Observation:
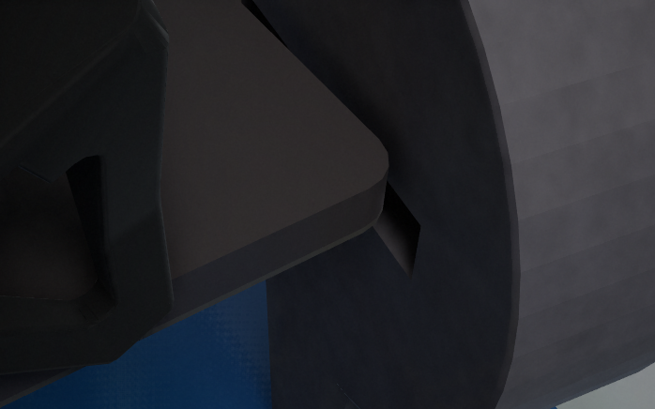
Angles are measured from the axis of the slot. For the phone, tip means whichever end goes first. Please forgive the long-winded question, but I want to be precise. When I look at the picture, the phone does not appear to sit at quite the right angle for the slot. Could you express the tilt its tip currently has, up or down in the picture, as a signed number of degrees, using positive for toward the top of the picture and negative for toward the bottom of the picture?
+6°
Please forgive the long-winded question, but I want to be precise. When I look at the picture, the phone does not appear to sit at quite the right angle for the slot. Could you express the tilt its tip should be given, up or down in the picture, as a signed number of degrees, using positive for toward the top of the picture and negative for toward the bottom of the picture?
-6°
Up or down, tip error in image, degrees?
Up 6°
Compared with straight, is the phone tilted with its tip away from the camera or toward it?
It's tilted with its tip away from the camera.
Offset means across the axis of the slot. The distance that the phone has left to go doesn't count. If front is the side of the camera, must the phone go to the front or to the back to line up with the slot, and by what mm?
To the back, 9.8 mm.
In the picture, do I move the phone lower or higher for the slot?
Move it lower in the picture.
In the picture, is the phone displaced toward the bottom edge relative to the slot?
No
